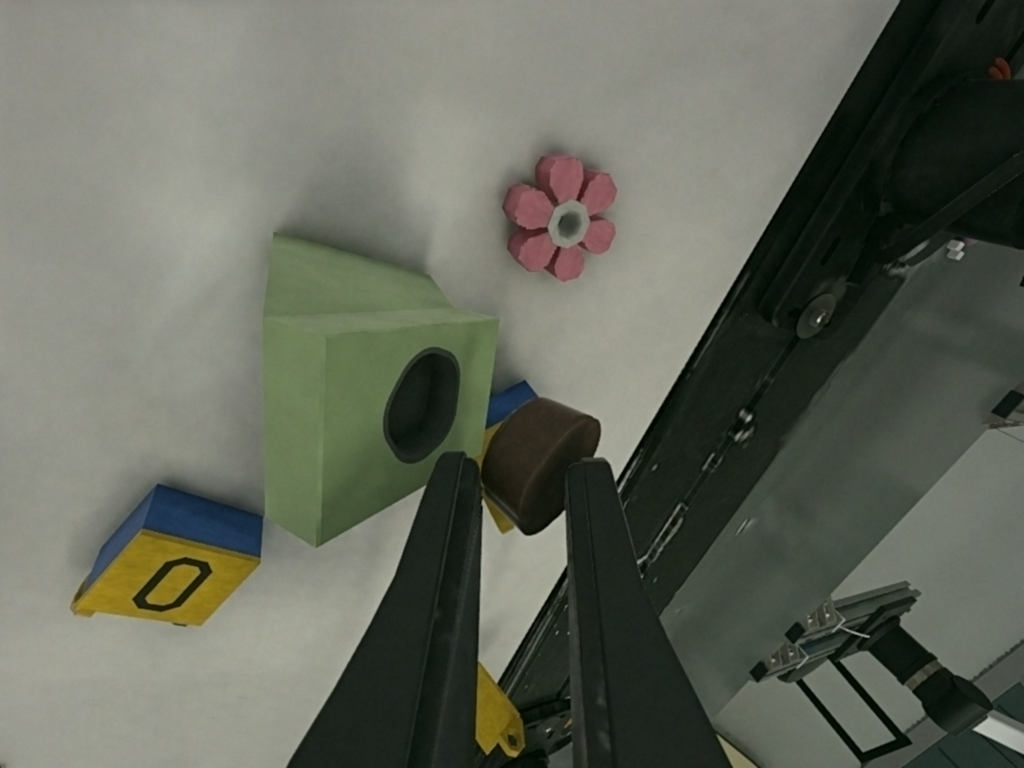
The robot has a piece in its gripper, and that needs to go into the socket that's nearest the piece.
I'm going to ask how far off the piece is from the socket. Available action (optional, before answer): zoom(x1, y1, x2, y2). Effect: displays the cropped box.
zoom(230, 220, 590, 580)
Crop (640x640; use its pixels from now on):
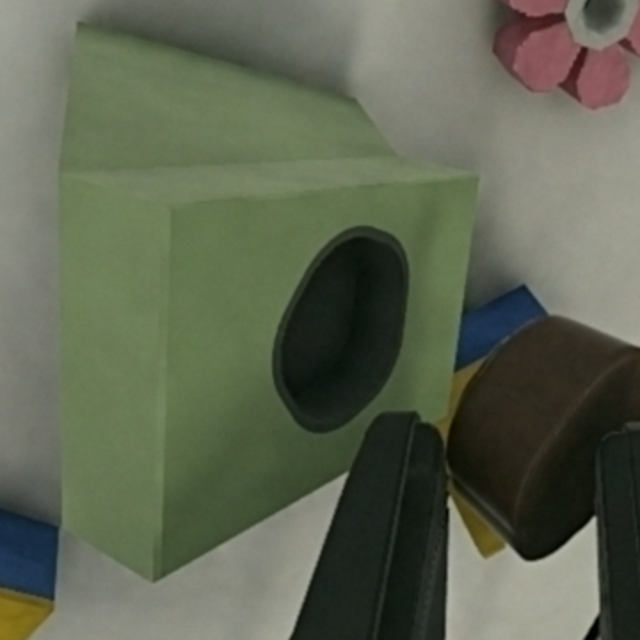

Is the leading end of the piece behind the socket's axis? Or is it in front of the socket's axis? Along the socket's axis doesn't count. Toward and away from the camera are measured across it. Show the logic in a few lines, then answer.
Leading end at (491, 390), socket at (349, 330)
Gap along the axis ≈ 26.7 mm
Pushed straight in, it lands at (331, 331)
Its miss has a component of 16.8 px toward the viewer
Scale that way ≈ 4.1 px/mm
Offset = 16.8 / 4.1 = 4.1 mm
Answer: in front

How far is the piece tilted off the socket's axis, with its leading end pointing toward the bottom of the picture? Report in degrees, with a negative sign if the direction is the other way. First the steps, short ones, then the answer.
Leading end at (491, 390)
10 mm back along its center line: (552, 430)
If it were straight, that would be at (562, 415)
The difference has a component of 17.1 px toward the bottom of the picture
At about 8.29 px/mm, that's 17.1 / 8.29 = 2.1 mm
Its back end leans asin(2.1 / 10) = 12° that way, so its leading end points toward the top of the picture
Answer: -12

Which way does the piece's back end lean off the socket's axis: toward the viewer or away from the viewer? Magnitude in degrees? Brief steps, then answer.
If it were straight, the piece would be seen about 66° from end-on
It's seen about 62° from end-on
Its back end leans 66 - 62 = 4° toward the viewer, so its leading end points away from the viewer
Answer: toward, 4 deg

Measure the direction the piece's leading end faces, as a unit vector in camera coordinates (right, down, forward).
[-0.74, -0.42, 0.52]

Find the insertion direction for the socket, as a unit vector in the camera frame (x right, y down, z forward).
[-0.86, -0.26, 0.44]

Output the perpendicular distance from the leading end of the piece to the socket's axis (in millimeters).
4.2 mm
